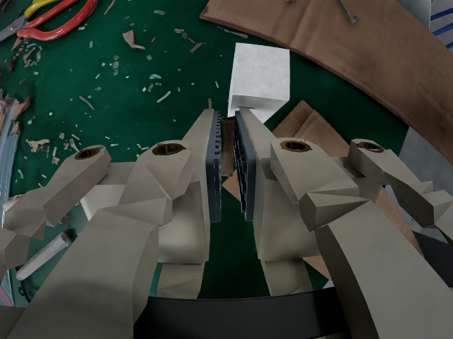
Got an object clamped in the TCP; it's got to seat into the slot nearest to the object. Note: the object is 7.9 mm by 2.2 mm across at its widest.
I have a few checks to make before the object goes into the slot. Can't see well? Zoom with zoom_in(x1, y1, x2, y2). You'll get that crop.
zoom_in(190, 70, 290, 170)
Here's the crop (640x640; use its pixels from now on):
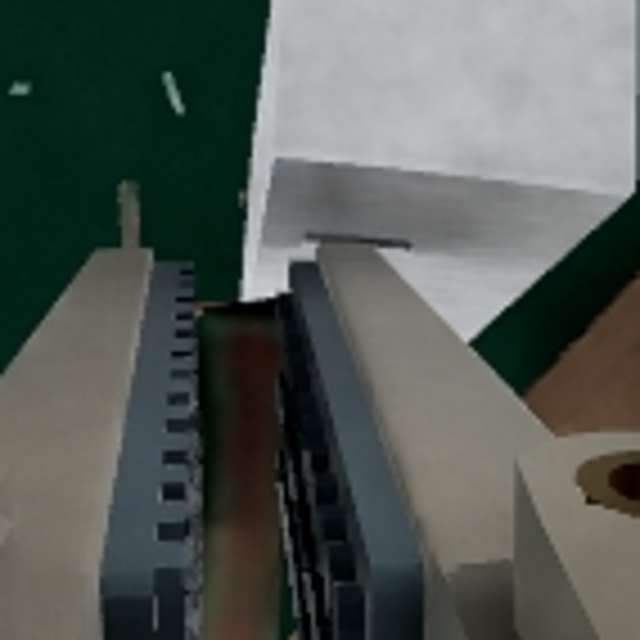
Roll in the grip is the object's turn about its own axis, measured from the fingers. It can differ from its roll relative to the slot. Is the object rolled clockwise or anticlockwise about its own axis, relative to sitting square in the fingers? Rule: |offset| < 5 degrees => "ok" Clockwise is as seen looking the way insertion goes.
anticlockwise
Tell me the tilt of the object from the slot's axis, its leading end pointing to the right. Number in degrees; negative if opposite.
0
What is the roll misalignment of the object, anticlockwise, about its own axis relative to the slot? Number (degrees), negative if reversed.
16
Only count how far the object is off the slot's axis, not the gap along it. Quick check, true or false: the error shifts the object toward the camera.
True
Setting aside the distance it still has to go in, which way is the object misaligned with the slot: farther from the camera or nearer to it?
Nearer
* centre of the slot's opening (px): (358, 241)
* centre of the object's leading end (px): (254, 294)
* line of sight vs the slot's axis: 75 degrees
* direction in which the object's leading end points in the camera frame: [0.08, -1.00, -0.04]
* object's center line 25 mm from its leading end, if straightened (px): (231, 617)
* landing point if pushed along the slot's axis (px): (259, 225)
